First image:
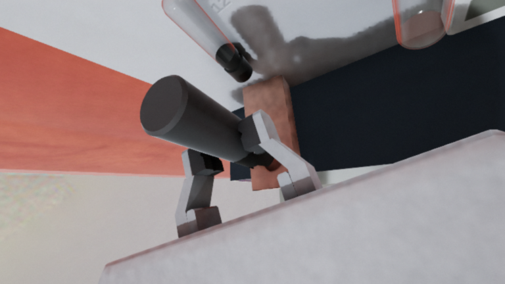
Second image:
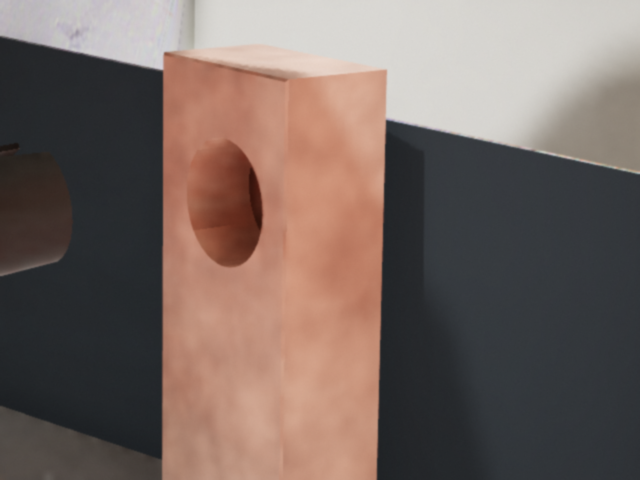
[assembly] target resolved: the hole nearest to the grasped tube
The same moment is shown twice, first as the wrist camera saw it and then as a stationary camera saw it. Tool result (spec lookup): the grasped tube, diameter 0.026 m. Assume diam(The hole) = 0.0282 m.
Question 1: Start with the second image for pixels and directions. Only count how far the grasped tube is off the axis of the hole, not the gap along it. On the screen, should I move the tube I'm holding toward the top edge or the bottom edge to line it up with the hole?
bottom
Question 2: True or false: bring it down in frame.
True
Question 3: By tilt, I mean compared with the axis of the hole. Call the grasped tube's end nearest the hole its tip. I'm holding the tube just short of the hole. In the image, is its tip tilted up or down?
Up
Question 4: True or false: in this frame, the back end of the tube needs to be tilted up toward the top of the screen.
True
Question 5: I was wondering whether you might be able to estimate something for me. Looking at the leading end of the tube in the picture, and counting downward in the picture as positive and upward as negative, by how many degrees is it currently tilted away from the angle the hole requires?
-5°
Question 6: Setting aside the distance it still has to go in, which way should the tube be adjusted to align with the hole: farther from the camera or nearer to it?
Nearer
